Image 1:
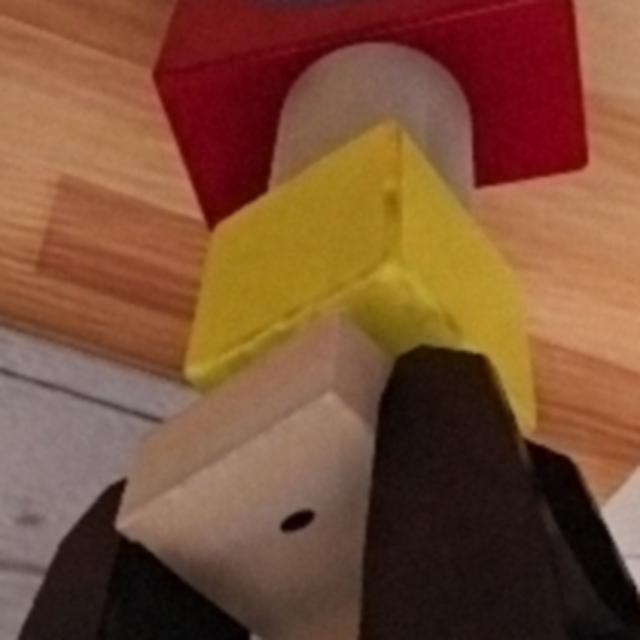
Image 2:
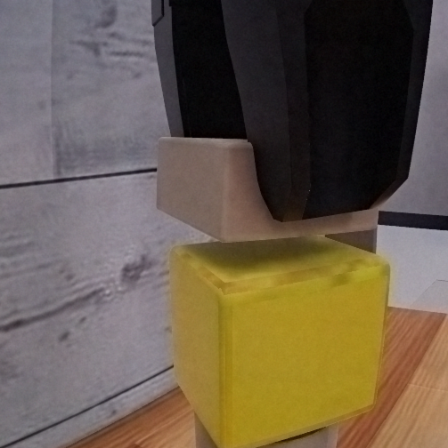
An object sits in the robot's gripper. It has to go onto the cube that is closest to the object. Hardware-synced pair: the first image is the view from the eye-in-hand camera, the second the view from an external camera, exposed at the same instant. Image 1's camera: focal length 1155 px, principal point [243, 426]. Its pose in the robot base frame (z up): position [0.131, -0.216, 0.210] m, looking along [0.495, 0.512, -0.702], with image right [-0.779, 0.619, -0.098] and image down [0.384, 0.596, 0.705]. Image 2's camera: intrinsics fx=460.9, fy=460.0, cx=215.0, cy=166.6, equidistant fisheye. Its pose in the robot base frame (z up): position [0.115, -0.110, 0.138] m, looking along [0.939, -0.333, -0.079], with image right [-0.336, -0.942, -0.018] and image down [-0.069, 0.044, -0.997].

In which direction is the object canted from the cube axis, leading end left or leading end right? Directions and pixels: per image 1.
right
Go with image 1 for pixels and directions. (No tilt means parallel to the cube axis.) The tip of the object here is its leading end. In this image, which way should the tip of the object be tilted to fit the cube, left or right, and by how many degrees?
Left, 2 degrees
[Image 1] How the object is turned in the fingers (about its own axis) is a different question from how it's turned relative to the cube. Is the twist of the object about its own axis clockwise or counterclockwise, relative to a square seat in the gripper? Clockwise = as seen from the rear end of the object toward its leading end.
counterclockwise
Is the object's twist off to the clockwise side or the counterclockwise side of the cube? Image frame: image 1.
counterclockwise
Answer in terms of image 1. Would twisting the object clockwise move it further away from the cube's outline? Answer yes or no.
No
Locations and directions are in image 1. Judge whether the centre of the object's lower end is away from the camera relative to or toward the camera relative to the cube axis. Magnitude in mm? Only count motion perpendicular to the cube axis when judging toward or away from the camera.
away, 3 mm
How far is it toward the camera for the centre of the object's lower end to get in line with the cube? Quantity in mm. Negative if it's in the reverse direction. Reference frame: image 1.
+3
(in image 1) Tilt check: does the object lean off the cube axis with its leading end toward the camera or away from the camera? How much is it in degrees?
away, 3°
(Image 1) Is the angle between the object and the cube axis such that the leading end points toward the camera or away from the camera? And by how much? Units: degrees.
away, 3°
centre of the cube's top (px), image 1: [358, 409]
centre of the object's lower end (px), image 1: [323, 455]
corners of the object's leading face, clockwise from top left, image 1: [137, 435], [339, 302], [515, 476], [311, 578]
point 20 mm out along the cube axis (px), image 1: [353, 550]
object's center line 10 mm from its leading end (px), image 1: [316, 521]
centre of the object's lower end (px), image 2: [260, 220]
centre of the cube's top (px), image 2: [274, 250]
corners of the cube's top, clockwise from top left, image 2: [169, 241], [306, 226], [394, 257], [221, 287]
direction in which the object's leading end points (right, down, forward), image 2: [-0.04, 1.00, 0.06]
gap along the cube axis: 4 mm
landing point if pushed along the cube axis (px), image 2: [260, 244]
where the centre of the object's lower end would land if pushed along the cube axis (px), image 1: [325, 427]
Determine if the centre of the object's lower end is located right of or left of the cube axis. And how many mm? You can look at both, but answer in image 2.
left, 2 mm
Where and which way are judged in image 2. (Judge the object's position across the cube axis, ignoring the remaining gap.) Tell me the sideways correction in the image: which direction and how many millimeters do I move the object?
Right, 2 mm
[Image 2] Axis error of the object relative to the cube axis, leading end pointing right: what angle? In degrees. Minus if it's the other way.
-3
